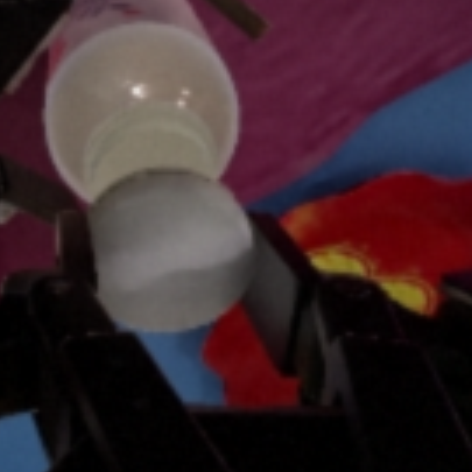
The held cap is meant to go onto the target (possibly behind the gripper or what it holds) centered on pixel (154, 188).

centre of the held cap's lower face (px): (161, 239)
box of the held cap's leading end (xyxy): [79, 165, 245, 306]
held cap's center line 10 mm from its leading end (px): (166, 262)
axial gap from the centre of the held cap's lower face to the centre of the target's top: 32 mm
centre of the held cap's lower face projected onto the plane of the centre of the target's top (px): (146, 180)
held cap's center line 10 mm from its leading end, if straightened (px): (167, 262)

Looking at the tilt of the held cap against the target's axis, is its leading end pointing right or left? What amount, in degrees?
0°

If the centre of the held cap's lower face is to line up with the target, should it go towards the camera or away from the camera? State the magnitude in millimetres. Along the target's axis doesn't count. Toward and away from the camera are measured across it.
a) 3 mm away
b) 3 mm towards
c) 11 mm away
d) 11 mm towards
a

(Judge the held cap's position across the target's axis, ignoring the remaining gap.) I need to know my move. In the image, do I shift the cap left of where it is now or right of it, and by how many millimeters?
Right of it, 2 mm

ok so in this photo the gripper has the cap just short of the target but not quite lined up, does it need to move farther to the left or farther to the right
farther to the right

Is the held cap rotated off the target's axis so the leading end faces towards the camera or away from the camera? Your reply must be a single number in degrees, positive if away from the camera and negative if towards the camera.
0
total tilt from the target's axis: 0°
